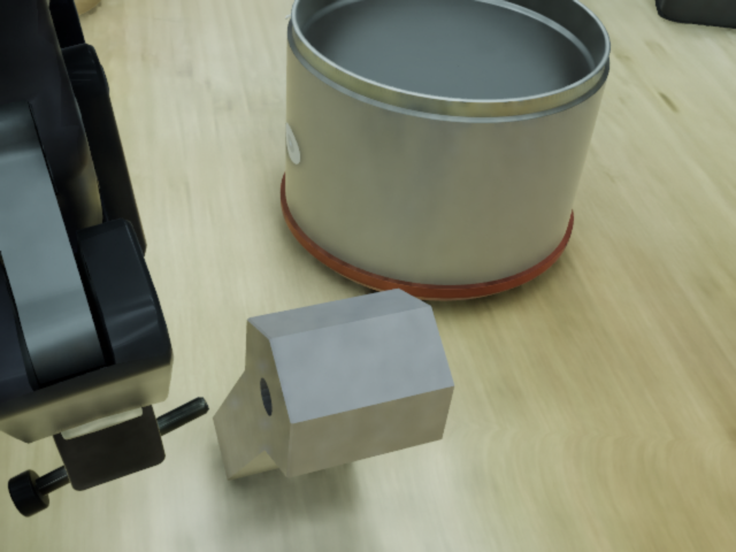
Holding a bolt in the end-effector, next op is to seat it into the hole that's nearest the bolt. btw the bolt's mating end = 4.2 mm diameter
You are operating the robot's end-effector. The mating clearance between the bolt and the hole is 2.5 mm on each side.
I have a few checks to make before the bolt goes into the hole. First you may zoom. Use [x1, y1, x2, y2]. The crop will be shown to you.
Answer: [110, 300, 290, 480]
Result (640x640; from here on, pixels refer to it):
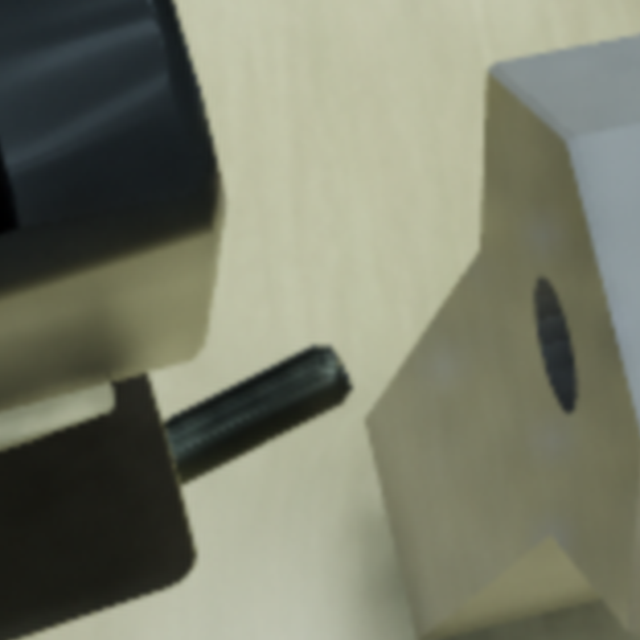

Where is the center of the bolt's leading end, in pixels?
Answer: [342, 367]

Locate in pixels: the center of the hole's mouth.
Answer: [555, 344]

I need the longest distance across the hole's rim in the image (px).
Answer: 139

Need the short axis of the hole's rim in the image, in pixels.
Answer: 31

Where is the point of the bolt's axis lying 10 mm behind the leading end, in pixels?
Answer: [200, 439]

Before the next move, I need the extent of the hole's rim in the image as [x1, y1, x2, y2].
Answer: [534, 277, 576, 412]

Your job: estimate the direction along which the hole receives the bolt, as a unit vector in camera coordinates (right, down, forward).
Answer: [0.93, -0.18, 0.33]

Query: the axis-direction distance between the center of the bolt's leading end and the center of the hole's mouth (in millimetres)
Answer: 14.6

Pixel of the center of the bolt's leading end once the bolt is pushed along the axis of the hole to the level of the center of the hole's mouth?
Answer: [559, 319]

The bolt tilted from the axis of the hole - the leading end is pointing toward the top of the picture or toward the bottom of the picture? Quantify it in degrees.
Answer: 14.5° up

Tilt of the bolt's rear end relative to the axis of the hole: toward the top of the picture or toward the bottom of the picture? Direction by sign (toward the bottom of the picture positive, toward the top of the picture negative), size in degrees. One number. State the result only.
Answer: +14.5

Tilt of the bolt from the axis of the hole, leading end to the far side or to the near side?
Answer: near side

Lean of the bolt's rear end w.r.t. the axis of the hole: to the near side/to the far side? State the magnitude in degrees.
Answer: 16.1° to the far side

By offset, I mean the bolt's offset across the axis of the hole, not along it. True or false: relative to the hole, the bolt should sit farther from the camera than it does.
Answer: True

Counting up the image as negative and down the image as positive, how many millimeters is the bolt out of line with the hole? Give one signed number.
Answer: -1.6 mm
